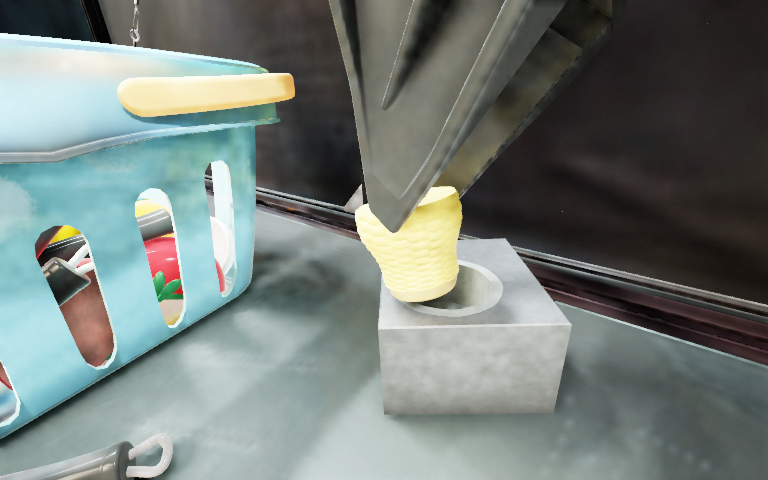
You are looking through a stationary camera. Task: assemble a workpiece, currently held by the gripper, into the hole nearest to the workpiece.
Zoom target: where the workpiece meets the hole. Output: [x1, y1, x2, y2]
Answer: [280, 190, 500, 410]
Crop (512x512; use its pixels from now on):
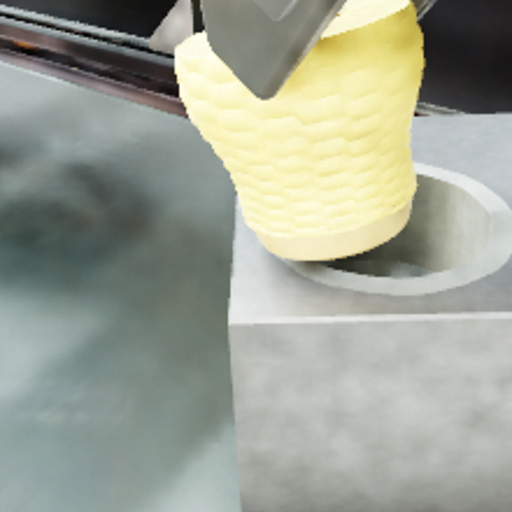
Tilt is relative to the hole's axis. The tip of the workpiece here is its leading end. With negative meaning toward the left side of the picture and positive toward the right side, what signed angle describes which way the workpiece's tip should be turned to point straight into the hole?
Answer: -11.3°
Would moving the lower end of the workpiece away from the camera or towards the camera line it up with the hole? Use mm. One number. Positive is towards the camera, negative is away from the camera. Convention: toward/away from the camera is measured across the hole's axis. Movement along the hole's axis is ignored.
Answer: -10
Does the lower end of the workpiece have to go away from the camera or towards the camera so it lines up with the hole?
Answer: away
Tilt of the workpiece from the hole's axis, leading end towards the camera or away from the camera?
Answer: towards
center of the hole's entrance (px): (383, 216)
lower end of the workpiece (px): (334, 226)
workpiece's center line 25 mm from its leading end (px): (303, 83)
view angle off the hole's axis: 59.4 degrees
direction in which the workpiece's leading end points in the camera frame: [0.23, 0.94, 0.26]
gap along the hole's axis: 4 mm
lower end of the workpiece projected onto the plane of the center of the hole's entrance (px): (334, 246)
